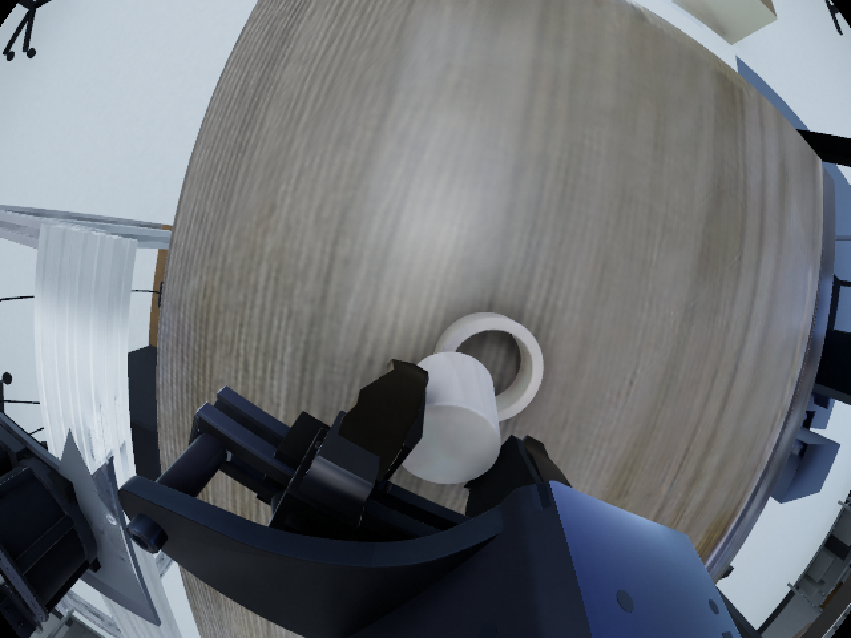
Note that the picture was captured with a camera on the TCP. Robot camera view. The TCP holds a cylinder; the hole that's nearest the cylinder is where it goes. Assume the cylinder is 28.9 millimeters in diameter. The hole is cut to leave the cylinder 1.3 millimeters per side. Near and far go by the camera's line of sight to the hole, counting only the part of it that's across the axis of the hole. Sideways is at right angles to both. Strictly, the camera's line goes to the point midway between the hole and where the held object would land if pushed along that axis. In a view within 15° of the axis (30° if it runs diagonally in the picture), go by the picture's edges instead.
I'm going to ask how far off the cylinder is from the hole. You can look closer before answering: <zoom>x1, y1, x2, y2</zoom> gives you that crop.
<zoom>290, 230, 610, 550</zoom>
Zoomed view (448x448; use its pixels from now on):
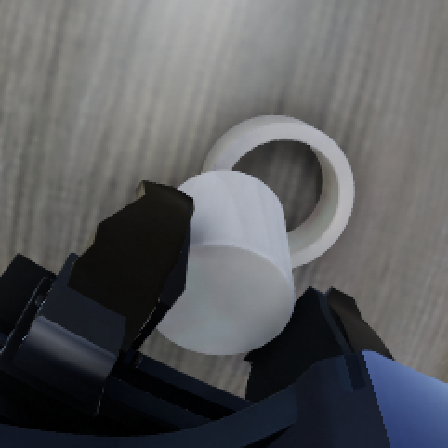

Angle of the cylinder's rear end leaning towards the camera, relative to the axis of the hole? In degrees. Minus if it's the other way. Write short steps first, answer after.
Leading end at (224, 224)
30 mm back along its center line: (218, 305)
If it were straight, that would be at (244, 278)
The difference has a component of 13.5 px away from the camera
At about 4.69 px/mm, that's 13.5 / 4.69 = 2.9 mm
Its rear end leans asin(2.9 / 30) = 6° that way, so its leading end points towards the camera
So: -6

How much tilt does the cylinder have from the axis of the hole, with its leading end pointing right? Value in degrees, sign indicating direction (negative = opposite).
+13
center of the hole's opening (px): (282, 200)
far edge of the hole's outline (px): (308, 247)
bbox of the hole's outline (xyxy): [221, 139, 339, 256]
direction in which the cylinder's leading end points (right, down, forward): [0.10, -0.34, 0.94]
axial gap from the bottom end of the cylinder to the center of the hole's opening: 9.0 mm
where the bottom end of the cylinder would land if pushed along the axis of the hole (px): (219, 212)
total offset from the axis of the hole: 16.6 mm
